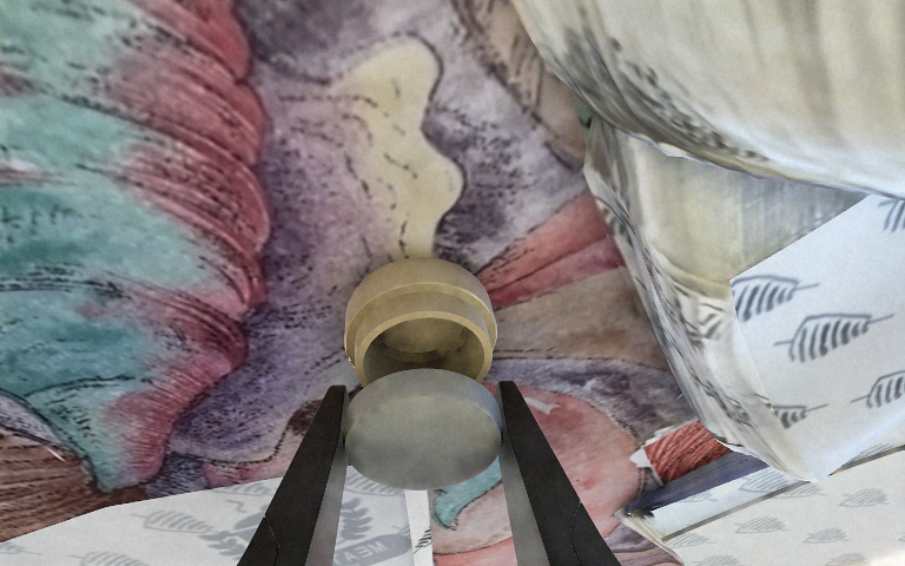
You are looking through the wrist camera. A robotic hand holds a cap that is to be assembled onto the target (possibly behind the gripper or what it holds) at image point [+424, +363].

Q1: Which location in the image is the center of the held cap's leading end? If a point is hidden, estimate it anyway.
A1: [423, 420]
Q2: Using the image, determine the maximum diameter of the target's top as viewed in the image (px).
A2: 139
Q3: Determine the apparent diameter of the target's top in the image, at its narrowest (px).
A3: 96
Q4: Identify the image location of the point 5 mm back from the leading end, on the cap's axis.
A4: [423, 437]
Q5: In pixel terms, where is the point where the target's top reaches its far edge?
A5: [428, 407]
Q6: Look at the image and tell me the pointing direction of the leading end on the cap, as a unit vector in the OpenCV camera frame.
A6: [-0.06, -0.61, 0.79]
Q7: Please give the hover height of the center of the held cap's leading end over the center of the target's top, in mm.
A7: 4.4
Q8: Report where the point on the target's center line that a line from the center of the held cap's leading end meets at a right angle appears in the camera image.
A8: [425, 377]
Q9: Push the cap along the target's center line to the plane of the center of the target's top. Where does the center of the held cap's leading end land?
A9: [422, 406]
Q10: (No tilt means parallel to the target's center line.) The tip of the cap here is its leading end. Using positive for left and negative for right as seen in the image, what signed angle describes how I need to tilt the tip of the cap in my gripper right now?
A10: 3.5°
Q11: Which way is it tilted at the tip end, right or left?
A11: right
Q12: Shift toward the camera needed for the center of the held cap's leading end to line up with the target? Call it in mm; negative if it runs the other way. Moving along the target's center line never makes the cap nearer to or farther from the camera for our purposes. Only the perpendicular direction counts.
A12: +16.3
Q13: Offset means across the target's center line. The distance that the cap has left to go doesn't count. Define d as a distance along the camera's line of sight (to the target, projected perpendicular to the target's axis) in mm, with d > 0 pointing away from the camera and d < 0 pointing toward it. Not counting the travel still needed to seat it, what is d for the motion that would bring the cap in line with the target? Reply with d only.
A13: -16.3
